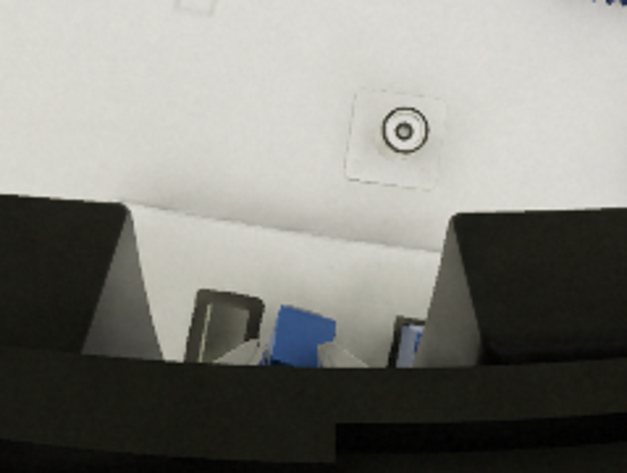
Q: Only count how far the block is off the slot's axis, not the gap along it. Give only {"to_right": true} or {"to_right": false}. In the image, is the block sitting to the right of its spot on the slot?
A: {"to_right": true}
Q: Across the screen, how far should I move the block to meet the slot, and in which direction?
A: 12.2 mm to the left
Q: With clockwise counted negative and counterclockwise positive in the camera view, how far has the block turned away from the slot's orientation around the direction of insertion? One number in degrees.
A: -8°
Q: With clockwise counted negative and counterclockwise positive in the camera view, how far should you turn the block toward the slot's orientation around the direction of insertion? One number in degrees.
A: +8°
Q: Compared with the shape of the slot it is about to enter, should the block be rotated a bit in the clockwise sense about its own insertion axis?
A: No
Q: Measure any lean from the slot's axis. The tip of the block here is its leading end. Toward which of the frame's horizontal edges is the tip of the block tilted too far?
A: Toward the top edge
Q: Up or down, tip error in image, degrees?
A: Up 7°
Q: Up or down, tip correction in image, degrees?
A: Down 7°
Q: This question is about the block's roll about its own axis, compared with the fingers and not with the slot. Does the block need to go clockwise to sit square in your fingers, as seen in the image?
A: No
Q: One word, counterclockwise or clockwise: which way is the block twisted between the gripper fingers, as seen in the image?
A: clockwise
